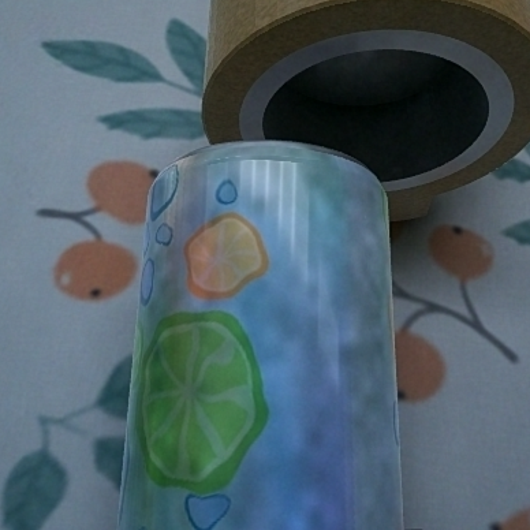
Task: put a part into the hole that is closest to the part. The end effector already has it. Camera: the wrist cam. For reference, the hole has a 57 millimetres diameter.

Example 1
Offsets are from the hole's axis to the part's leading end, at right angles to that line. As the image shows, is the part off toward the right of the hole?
No
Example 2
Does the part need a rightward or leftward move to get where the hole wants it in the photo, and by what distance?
Rightward, 26 mm
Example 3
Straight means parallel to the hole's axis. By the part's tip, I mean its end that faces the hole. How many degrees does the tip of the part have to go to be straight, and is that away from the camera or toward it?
9°, away from the camera
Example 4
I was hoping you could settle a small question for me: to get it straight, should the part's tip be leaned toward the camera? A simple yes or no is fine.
No
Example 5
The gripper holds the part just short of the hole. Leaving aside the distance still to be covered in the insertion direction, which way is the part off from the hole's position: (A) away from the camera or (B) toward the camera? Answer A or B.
B
